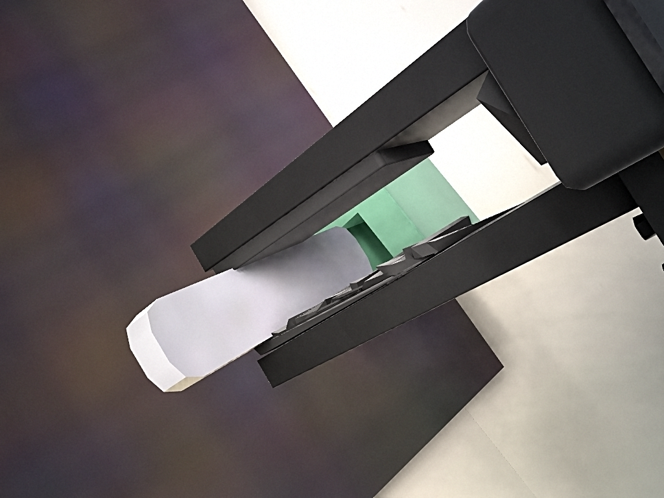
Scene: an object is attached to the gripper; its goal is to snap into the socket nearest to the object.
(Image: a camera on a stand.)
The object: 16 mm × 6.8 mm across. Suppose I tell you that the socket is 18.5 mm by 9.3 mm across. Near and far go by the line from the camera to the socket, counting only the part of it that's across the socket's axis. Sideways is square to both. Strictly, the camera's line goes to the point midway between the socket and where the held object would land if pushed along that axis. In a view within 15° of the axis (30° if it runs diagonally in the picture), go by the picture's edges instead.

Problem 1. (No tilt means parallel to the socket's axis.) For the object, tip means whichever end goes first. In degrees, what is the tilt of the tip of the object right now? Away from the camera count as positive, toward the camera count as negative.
-4°
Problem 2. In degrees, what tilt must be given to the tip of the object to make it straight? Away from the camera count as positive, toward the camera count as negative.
+4°
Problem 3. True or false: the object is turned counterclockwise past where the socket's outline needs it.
False
